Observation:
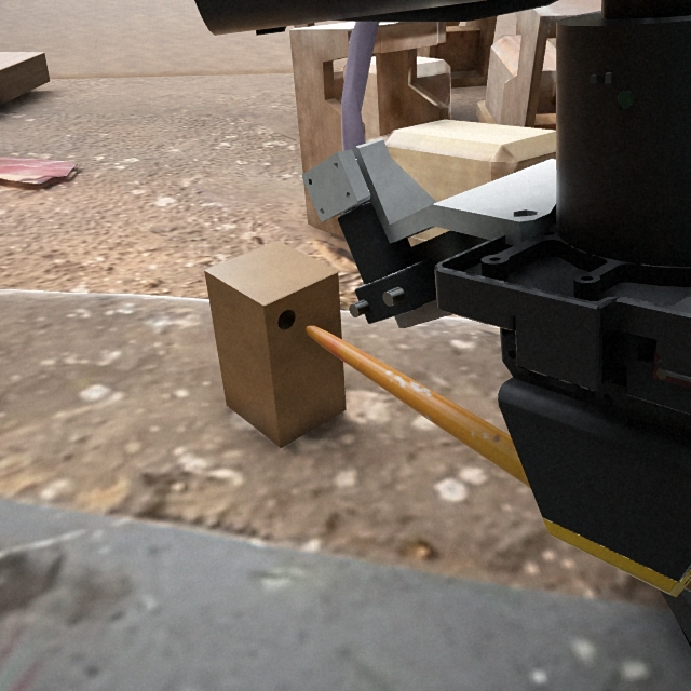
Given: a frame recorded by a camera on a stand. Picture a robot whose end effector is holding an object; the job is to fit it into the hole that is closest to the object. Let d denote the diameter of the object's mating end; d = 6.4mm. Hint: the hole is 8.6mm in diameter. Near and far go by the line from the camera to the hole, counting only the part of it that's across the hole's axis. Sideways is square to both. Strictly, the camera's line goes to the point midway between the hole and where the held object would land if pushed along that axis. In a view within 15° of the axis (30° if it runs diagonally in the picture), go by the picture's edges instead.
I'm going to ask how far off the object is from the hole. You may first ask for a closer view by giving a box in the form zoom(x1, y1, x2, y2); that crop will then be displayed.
zoom(240, 280, 350, 390)
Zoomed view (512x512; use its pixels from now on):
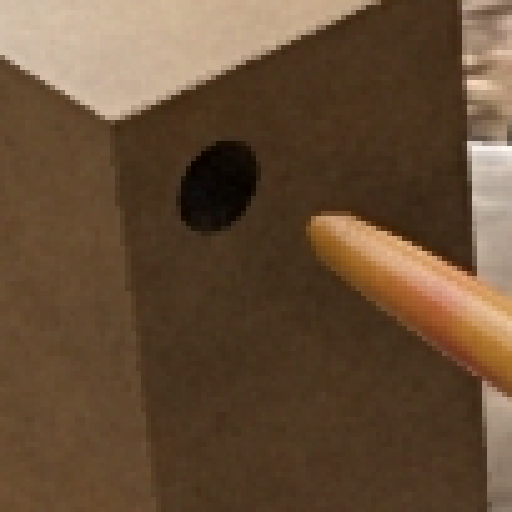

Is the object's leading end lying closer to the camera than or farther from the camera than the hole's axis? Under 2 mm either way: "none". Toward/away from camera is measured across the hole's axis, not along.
farther

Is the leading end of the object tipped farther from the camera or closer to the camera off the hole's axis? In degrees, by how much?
closer, 3°

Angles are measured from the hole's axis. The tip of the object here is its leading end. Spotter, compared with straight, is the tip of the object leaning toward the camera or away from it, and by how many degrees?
Toward the camera, 3°

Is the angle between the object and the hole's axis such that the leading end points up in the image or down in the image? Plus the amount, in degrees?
up, 1°
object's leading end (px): [316, 225]
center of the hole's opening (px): [218, 186]
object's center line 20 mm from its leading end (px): [476, 326]
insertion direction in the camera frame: [-0.66, -0.39, 0.64]
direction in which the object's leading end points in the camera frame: [-0.68, -0.42, 0.60]
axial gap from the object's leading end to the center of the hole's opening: 6 mm
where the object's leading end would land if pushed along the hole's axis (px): [273, 200]
